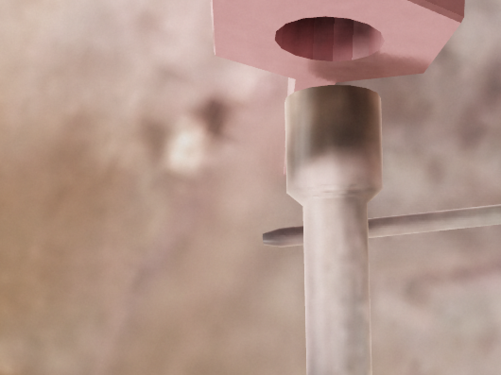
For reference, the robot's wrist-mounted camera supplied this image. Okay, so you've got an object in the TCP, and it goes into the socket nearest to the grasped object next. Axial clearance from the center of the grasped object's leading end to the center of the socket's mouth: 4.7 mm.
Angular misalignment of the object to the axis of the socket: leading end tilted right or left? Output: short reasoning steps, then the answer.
Leading end at [332, 100]
30 mm back along its center line: [338, 342]
If it were straight, that would be at [322, 341]
The difference has a component of 16.4 px right
At about 8.17 px/mm, that's 16.4 / 8.17 = 2.0 mm
Its tail end leans asin(2.0 / 30) = 4° that way, so its leading end points left
So: Left
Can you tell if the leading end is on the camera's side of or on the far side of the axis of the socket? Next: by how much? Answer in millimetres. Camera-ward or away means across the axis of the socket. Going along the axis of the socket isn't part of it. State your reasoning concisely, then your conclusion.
Leading end at [332, 100], socket at [329, 40]
Gap along the axis ≈ 4.7 mm
Pushed straight in, it lands at [334, 64]
Its miss has a component of 23.1 px away from the camera
Scale that way ≈ 3.24 px/mm
Offset = 23.1 / 3.24 = 7.1 mm
So: 7.1 mm to the far side
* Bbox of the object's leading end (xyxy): [284, 84, 381, 114]
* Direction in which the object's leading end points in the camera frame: [-0.02, -1.00, 0.04]
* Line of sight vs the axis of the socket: 68°
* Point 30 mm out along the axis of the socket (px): [317, 300]
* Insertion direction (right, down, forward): [0.04, -1.00, 0.05]
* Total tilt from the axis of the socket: 4°
